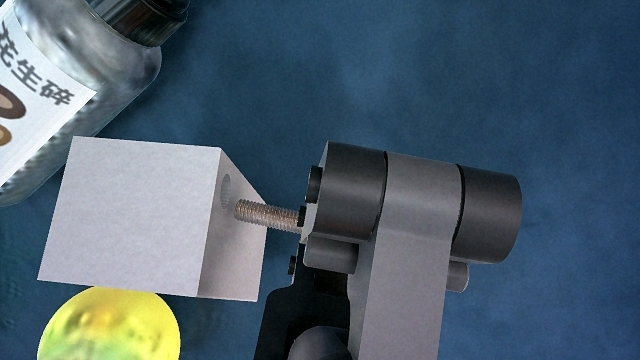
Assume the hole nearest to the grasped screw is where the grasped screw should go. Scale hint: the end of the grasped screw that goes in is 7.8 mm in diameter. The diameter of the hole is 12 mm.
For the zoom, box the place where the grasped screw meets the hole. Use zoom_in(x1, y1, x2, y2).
zoom_in(210, 130, 340, 260)
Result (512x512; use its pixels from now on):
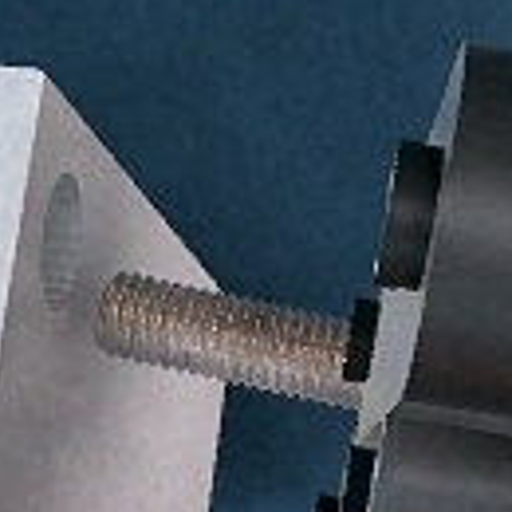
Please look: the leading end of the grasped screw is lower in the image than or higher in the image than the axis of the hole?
lower
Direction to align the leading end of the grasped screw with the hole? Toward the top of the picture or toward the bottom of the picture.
up
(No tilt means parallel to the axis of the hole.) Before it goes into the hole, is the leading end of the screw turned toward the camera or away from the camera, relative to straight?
toward
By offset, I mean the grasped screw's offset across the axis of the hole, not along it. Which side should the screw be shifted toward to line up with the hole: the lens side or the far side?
the lens side
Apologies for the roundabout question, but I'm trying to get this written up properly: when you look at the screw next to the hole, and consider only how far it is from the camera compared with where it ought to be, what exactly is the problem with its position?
It's too far from the camera
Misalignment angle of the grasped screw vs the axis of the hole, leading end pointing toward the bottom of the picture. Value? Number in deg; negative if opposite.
-7
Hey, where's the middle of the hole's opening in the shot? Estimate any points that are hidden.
(62, 241)
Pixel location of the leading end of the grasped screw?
(104, 310)
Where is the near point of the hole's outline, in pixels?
(41, 238)
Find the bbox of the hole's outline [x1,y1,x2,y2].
[40, 172, 82, 310]
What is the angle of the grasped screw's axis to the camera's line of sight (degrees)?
80
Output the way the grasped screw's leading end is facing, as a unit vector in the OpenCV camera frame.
[-0.98, -0.21, 0.02]
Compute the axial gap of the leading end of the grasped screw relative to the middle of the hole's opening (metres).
0.0030
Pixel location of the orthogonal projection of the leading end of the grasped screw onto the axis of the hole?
(95, 244)
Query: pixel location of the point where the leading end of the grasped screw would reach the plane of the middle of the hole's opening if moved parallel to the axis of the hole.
(72, 307)
